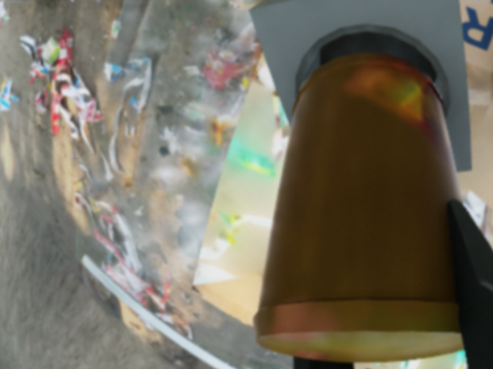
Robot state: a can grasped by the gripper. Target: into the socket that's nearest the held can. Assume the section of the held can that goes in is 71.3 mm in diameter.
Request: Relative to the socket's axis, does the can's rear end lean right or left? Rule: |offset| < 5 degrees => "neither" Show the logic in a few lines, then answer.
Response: Leading end at [368, 113]
50 mm back along its center line: [370, 202]
If it were straight, that would be at [352, 189]
The difference has a component of 20.3 px right
At about 2.7 px/mm, that's 20.3 / 2.7 = 7.5 mm
Its rear end leans asin(7.5 / 50) = 9° that way, so its leading end points left
Answer: right
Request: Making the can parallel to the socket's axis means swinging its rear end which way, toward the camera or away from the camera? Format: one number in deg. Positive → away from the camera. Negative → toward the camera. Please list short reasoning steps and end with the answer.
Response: If it were straight, the can would be seen about 35° from end-on
It's seen about 43° from end-on
Its rear end leans 43 - 35 = 8° away from the camera, so its leading end points toward the camera
Answer: -8
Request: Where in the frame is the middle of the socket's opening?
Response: [371, 99]
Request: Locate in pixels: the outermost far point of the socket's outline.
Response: [359, 153]
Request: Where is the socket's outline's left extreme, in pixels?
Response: [300, 84]
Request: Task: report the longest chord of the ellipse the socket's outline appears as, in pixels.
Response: 141 px
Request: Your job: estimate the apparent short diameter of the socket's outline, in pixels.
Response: 120 px
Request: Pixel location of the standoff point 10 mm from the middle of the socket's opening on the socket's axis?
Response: [368, 110]
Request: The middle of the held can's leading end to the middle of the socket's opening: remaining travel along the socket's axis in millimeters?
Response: 12.1 mm
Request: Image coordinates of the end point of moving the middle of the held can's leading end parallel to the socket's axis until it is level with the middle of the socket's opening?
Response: [371, 100]
